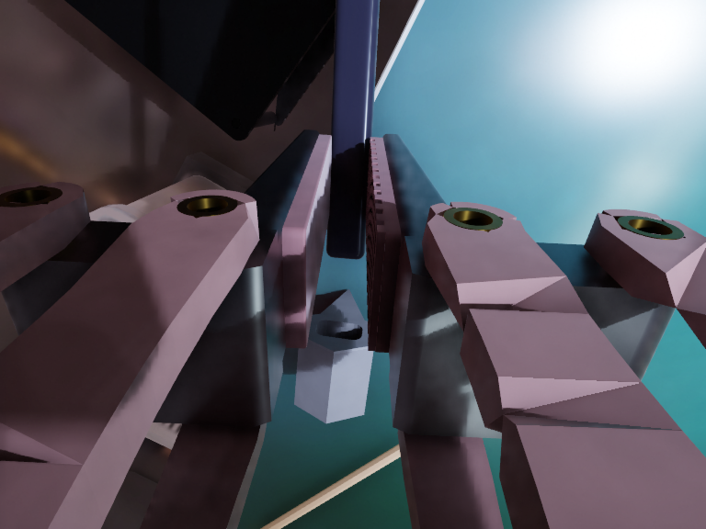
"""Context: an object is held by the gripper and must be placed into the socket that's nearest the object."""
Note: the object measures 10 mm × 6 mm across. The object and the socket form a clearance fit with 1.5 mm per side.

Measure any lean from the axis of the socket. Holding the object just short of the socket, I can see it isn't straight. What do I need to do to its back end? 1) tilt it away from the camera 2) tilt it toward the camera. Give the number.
2
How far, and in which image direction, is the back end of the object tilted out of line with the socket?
4° to the left
